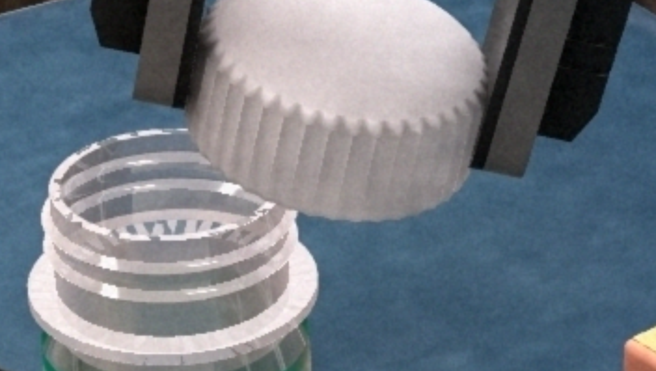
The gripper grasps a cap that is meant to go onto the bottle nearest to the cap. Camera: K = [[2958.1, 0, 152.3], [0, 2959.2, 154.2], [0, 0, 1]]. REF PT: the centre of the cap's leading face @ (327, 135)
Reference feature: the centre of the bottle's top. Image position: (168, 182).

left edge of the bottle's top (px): (48, 186)
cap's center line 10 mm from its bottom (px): (342, 69)
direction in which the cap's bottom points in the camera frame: [-0.16, 0.81, 0.56]
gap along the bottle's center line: 6.0 mm
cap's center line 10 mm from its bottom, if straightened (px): (326, 63)
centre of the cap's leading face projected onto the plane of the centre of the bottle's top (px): (328, 177)

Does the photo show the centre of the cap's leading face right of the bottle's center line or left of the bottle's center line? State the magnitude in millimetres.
right, 20.2 mm

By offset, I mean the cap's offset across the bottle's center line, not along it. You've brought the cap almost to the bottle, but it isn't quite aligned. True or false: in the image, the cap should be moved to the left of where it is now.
True

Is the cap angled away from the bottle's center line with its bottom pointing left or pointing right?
left

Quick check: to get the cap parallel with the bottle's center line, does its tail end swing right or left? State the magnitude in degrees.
left, 12°

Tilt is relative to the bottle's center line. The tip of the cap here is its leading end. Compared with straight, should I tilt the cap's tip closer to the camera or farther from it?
Closer to the camera.
